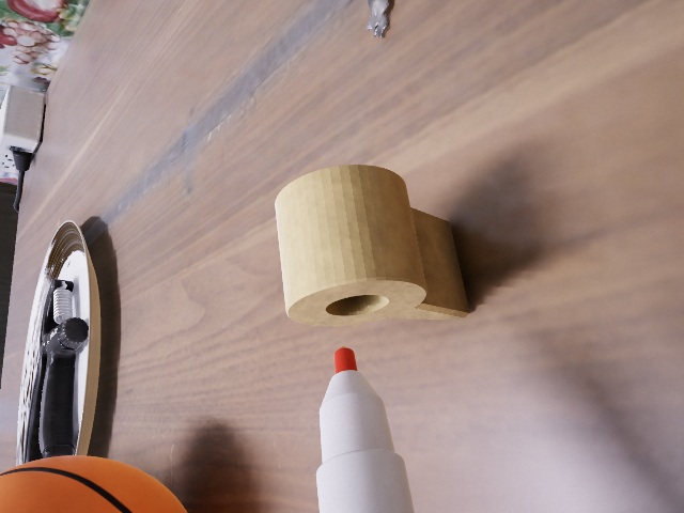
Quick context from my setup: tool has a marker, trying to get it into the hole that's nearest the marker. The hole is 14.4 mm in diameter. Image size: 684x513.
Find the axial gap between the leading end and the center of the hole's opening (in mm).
9.6
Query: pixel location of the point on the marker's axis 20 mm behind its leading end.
(355, 432)
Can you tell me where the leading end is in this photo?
(342, 346)
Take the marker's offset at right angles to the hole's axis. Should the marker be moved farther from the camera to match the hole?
Yes
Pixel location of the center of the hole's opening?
(357, 305)
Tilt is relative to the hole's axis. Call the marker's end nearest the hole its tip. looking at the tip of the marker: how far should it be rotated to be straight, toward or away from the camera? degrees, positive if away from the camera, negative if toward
-19.8°
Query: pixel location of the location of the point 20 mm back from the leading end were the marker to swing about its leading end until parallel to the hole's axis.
(356, 442)
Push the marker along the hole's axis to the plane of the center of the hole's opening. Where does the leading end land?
(336, 303)
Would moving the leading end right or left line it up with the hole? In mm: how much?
4.4 mm right
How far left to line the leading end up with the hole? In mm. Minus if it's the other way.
-4.4
